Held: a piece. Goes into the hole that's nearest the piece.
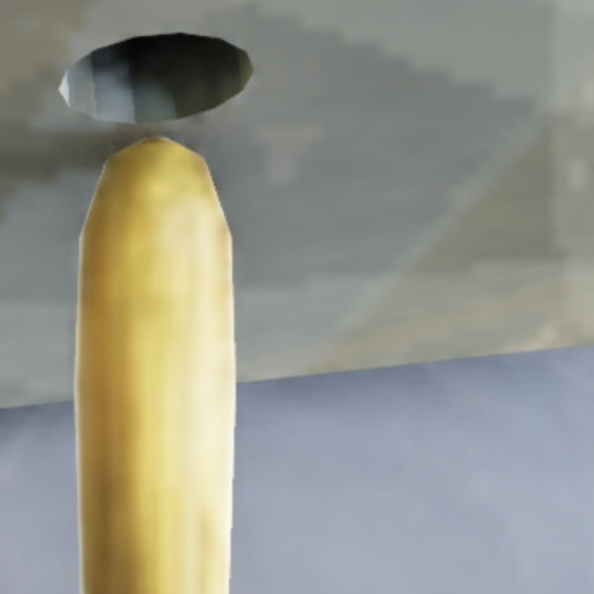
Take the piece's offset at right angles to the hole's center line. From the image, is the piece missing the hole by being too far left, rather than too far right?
Yes
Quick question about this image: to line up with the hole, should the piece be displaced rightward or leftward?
It should be displaced rightward.
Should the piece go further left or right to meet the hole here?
right
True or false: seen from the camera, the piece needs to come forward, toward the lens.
True
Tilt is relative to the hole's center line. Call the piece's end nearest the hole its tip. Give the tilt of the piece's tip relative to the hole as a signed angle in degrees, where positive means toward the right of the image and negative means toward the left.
+6°
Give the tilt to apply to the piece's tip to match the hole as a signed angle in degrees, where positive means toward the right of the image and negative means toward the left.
-6°
